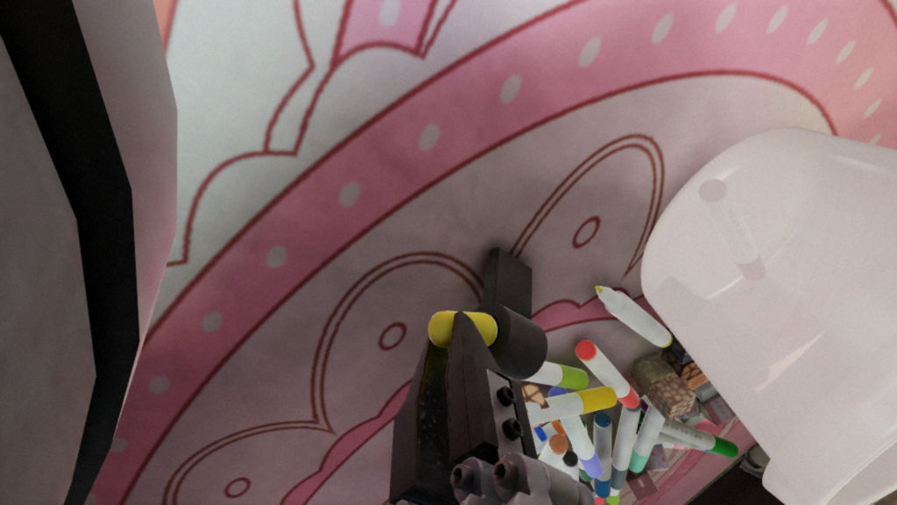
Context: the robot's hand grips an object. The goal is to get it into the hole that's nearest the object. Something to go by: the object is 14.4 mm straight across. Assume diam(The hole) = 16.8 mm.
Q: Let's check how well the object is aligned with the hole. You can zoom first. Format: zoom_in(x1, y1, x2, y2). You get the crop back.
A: zoom_in(400, 230, 550, 380)
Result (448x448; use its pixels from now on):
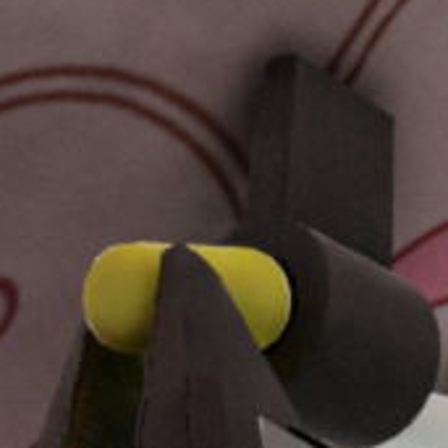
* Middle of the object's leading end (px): (248, 299)
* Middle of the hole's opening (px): (252, 307)
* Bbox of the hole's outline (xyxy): [209, 253, 297, 363]
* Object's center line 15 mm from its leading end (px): (183, 298)
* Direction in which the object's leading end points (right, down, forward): [0.63, 0.15, 0.76]
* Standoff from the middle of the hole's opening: 6 mm
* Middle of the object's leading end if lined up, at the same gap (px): (226, 295)
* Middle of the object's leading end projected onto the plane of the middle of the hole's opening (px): (274, 312)
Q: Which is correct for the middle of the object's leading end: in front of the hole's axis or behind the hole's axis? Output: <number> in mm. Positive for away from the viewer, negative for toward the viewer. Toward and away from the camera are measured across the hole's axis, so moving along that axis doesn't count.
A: -4
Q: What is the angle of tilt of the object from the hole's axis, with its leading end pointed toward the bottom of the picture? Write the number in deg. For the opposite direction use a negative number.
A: -13
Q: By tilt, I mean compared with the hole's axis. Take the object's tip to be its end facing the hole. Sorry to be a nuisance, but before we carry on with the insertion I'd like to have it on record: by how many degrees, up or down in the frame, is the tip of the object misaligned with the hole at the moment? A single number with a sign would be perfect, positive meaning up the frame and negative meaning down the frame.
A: +13°
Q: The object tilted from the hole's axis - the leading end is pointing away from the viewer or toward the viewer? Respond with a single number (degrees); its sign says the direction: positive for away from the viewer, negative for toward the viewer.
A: 13
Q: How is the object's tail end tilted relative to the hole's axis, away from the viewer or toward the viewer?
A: Toward
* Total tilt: 18 degrees
